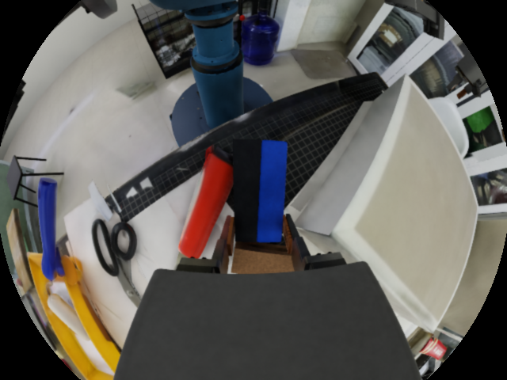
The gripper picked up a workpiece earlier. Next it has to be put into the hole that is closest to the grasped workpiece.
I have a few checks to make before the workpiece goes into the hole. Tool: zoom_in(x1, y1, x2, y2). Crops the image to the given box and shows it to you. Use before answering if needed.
zoom_in(150, 90, 340, 280)
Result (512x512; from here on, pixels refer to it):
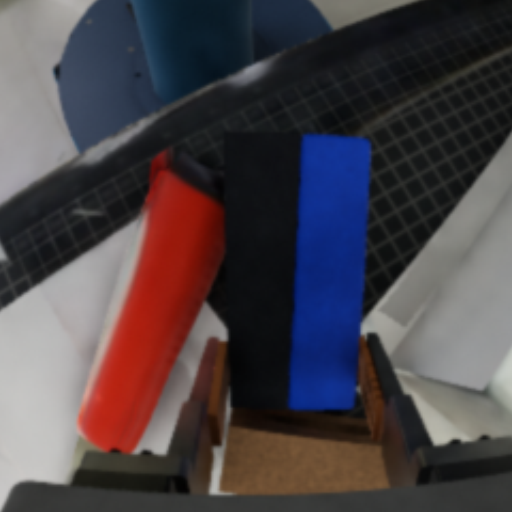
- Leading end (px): [291, 408]
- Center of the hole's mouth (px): [324, 426]
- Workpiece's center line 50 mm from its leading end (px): [296, 279]
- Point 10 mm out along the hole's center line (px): [330, 403]
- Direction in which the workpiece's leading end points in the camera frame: [-0.03, 0.97, 0.23]
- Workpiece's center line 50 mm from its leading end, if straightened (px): [318, 282]
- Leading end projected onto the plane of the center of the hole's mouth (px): [288, 419]

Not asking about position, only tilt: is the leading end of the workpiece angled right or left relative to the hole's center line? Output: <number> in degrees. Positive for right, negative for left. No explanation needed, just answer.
9

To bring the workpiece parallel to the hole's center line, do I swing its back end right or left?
Right

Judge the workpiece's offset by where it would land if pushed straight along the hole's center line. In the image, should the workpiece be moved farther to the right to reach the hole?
Yes
